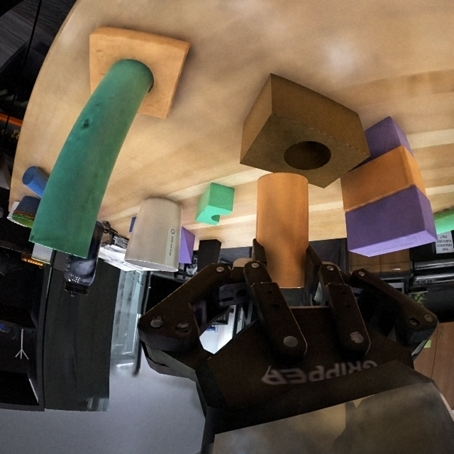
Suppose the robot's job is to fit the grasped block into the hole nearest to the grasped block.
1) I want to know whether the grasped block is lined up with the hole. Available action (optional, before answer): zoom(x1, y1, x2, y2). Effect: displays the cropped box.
zoom(120, 100, 360, 340)
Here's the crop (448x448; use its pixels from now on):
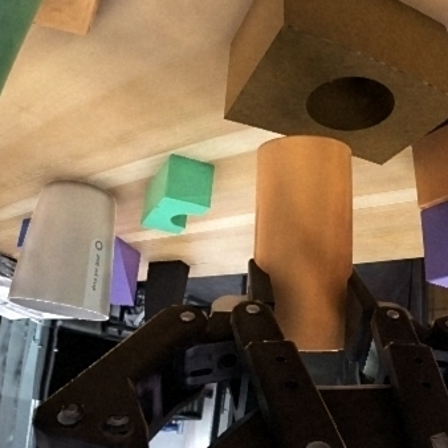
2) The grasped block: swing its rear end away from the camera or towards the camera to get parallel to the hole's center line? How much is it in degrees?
towards, 11.6 deg
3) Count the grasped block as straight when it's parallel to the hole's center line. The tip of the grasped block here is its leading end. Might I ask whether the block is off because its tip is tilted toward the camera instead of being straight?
Yes
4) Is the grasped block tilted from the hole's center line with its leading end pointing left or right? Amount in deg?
right, 0.8 deg
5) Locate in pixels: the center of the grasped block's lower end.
[304, 151]
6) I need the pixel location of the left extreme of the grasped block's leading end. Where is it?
[256, 152]
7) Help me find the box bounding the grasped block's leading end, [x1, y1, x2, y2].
[256, 134, 351, 166]
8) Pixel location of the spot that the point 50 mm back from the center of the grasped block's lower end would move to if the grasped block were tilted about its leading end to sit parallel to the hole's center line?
[302, 274]
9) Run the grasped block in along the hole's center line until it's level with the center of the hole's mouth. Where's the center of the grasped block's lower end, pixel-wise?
[303, 101]
